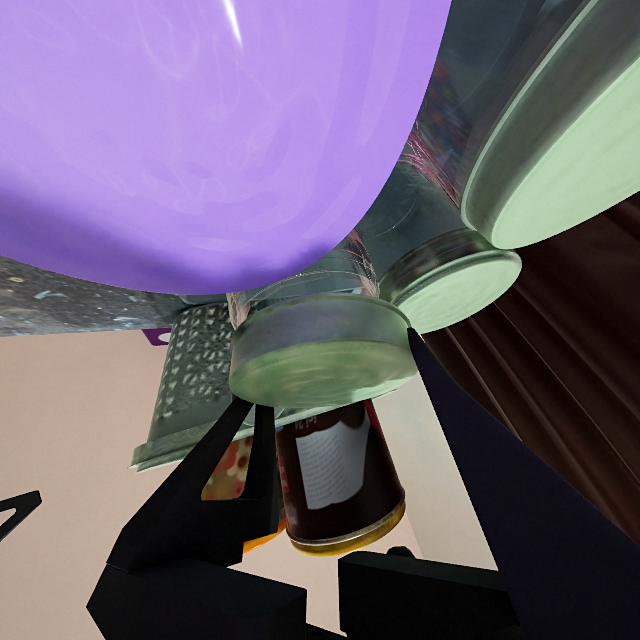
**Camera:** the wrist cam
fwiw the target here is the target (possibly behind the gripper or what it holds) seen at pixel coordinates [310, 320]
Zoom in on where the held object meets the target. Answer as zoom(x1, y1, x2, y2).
zoom(220, 130, 540, 450)
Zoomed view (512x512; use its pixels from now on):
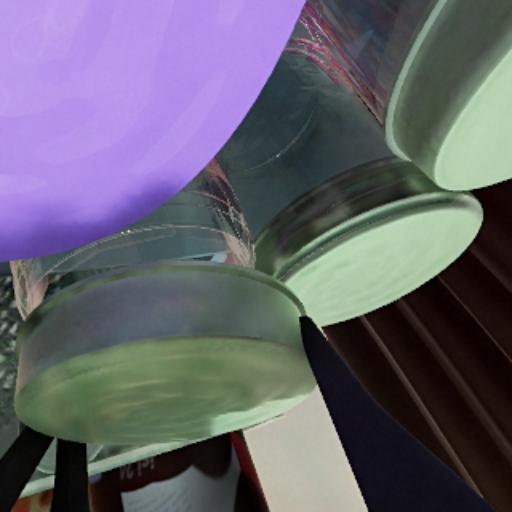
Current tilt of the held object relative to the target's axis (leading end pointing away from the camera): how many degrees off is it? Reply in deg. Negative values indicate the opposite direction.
11
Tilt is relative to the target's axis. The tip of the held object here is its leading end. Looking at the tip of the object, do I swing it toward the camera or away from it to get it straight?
Toward
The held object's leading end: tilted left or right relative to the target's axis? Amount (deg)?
Right, 8°
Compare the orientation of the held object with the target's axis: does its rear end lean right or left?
Left
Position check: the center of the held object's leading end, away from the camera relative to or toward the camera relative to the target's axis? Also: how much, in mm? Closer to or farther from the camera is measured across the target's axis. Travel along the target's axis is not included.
Toward, 0.5 mm
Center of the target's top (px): [145, 304]
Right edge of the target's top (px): [254, 274]
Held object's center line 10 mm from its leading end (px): [167, 383]
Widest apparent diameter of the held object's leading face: 291 px
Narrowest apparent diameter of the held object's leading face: 140 px
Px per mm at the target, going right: 2.6
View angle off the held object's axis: 64°
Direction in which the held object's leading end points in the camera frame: [-0.10, -0.80, 0.59]
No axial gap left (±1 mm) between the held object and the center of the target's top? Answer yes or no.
No
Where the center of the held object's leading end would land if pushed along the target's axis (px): [149, 302]
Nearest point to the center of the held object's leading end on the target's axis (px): [160, 358]
